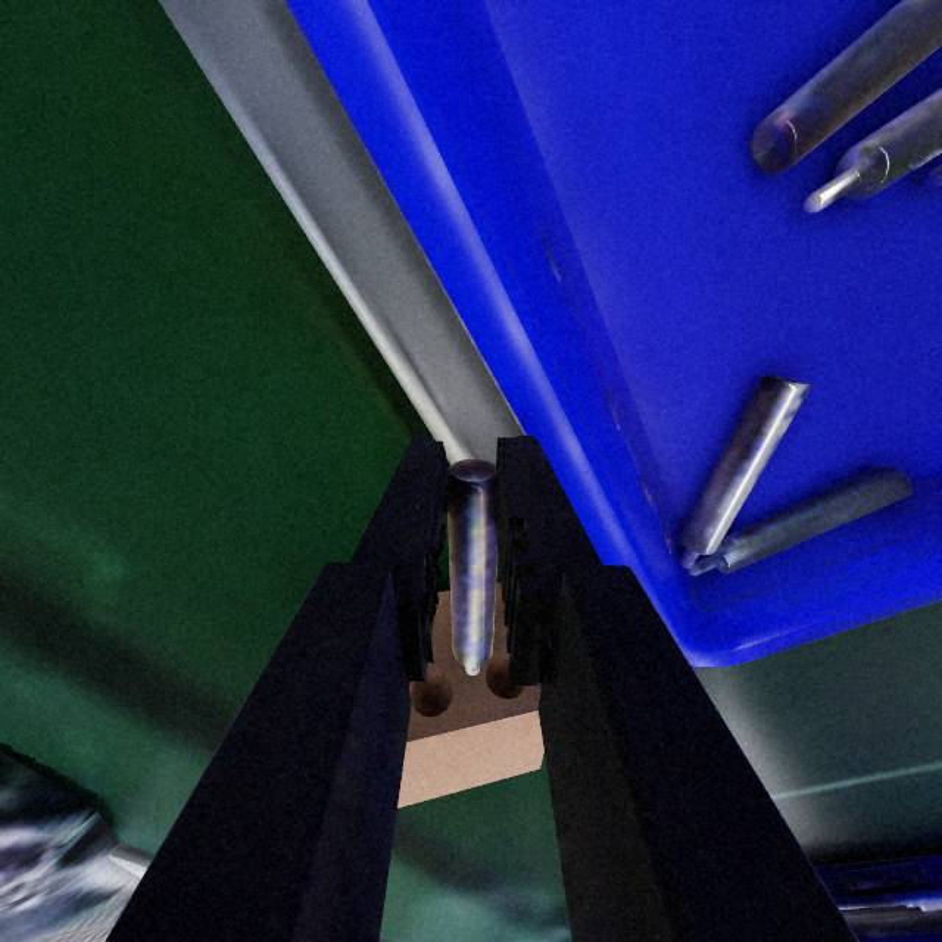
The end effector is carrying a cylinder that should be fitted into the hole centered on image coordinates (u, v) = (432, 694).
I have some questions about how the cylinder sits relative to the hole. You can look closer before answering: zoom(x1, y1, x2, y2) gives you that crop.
zoom(330, 520, 570, 760)
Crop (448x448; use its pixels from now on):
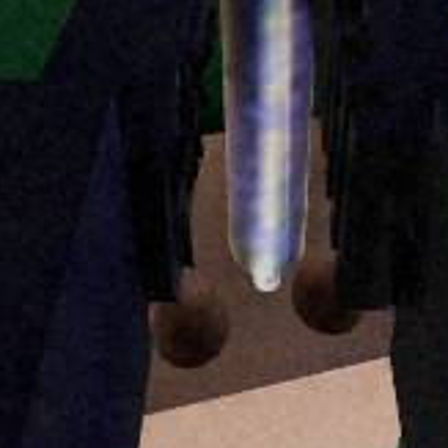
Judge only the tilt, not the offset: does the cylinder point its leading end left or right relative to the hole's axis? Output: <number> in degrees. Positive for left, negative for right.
-1
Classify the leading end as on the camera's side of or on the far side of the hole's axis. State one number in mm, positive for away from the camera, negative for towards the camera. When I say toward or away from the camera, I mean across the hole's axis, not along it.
-2.3
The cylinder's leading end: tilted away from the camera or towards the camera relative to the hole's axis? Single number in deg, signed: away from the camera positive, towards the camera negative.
1
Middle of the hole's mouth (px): (191, 325)
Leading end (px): (266, 283)
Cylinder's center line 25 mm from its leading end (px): (267, 171)
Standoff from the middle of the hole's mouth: 14.2 mm
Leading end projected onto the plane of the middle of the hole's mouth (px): (265, 336)
